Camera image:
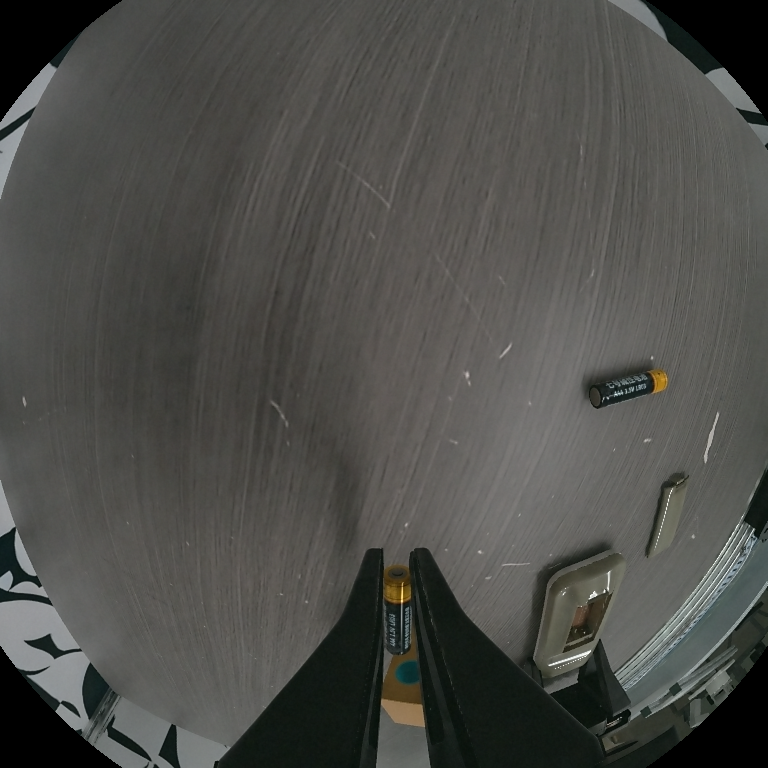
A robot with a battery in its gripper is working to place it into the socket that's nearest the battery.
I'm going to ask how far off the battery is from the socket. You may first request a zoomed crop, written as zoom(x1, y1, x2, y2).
zoom(350, 580, 470, 700)
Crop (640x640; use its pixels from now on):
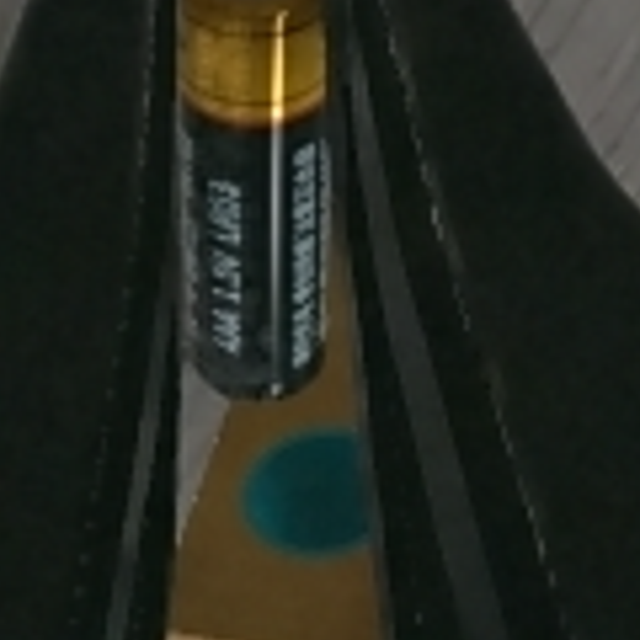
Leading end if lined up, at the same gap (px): [268, 356]
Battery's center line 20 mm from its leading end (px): [256, 200]
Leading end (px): [258, 358]
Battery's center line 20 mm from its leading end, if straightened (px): [207, 228]
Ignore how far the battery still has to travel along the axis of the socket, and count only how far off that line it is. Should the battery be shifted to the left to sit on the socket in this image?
No
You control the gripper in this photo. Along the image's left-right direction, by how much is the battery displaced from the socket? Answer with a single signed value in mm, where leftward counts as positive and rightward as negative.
+0.8 mm
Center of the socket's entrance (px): [322, 491]
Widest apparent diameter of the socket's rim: 141 px
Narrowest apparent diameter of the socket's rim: 110 px
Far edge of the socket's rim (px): [301, 440]
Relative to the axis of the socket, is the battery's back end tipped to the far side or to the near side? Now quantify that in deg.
4 degrees to the far side
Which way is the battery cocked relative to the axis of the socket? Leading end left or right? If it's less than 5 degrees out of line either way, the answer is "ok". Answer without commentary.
Left
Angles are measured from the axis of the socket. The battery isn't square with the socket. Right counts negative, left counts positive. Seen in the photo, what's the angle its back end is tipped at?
-11°
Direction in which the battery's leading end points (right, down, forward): [0.03, 0.99, 0.10]
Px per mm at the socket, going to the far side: 9.0
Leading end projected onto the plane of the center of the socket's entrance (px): [313, 494]
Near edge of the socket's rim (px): [344, 543]
